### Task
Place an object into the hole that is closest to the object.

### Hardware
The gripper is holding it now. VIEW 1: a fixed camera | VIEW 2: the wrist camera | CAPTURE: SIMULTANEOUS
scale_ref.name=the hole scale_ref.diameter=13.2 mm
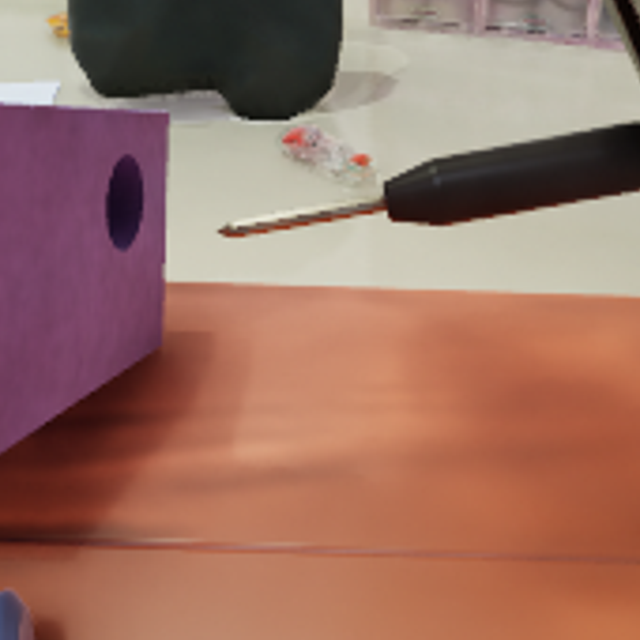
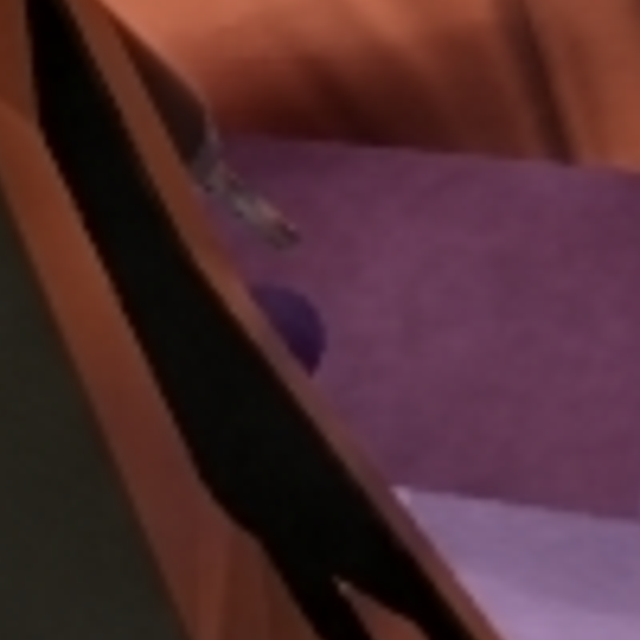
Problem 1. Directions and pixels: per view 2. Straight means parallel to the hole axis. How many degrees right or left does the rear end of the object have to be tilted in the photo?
14° right.

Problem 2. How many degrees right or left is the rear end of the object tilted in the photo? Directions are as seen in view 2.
14° left.

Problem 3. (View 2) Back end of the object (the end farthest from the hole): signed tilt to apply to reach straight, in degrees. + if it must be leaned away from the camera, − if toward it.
6°

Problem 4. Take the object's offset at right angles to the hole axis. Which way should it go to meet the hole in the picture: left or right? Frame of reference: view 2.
Left

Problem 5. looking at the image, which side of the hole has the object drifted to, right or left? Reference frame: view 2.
right

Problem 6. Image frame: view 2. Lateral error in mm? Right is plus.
6.8 mm
